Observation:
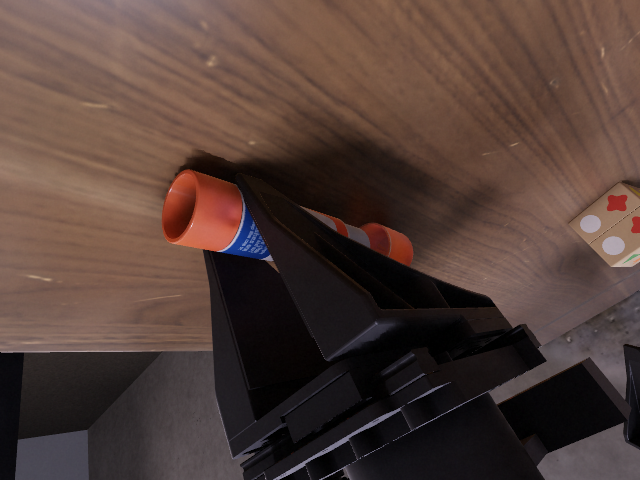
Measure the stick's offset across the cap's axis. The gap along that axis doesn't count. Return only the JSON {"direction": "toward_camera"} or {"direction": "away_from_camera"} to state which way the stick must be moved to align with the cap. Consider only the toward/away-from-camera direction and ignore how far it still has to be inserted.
{"direction": "toward_camera"}

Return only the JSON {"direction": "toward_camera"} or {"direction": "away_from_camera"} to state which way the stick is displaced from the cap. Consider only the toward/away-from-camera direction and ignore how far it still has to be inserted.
{"direction": "away_from_camera"}

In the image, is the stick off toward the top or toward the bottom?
Bottom

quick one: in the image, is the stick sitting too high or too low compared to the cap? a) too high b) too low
b
